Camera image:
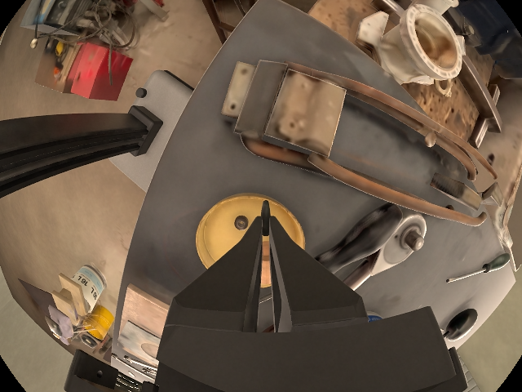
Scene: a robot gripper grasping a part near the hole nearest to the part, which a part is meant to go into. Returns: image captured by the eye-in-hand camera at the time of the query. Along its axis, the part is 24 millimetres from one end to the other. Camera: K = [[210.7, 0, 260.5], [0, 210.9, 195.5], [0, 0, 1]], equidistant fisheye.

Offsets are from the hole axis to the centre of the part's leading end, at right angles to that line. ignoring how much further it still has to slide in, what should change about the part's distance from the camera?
make it farther
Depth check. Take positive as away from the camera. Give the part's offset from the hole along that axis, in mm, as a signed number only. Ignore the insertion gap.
-3.9
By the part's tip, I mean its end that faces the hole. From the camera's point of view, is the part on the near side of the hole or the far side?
The near side.
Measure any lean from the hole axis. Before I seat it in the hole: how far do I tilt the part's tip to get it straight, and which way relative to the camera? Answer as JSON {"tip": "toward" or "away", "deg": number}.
{"tip": "toward", "deg": 5}
